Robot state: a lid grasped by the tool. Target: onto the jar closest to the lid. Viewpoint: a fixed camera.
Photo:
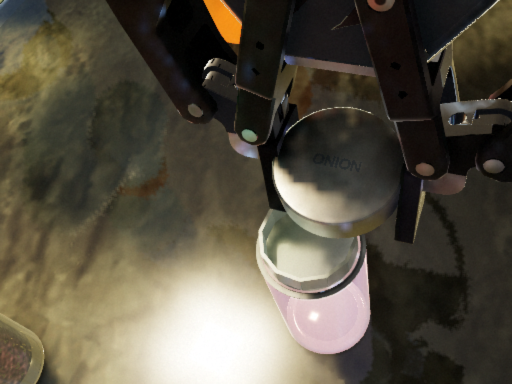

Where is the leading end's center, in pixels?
(340, 179)
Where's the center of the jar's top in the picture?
(307, 234)
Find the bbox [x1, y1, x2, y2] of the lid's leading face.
[278, 125, 405, 238]
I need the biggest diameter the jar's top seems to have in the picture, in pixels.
99
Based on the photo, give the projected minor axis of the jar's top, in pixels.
88
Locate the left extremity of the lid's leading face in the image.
(278, 192)
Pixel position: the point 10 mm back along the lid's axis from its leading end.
(337, 166)
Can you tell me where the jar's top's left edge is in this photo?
(258, 243)
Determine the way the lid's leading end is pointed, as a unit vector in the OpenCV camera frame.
[0.22, 0.41, 0.88]
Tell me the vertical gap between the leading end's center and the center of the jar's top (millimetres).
23
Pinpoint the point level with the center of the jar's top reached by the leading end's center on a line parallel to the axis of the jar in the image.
(344, 211)
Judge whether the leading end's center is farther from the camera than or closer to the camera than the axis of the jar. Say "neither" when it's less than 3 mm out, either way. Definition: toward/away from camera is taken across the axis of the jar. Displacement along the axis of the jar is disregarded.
farther
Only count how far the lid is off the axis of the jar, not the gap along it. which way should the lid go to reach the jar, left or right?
left
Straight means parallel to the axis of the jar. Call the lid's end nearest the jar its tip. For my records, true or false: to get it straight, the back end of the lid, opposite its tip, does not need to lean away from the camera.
False
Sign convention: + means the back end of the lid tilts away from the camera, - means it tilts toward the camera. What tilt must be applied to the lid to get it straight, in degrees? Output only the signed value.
+6
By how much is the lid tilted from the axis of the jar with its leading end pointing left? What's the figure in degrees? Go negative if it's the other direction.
-2
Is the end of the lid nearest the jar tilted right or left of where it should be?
right
